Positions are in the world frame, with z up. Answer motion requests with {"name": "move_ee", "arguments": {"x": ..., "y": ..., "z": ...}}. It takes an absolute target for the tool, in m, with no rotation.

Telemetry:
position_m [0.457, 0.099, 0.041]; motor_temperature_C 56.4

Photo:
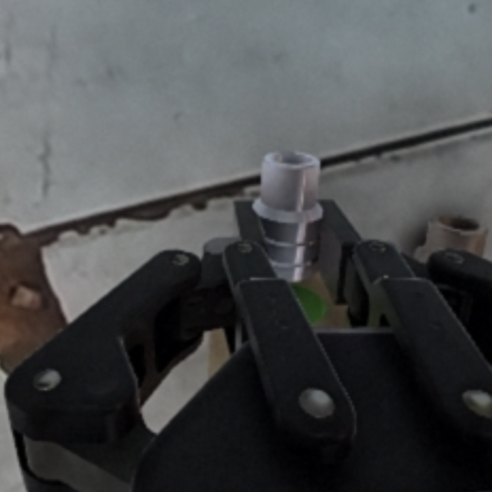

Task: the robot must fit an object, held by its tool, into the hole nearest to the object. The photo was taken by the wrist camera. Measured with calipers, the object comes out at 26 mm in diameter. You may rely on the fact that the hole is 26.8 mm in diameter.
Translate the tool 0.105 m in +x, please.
{"name": "move_ee", "arguments": {"x": 0.562, "y": 0.099, "z": 0.041}}
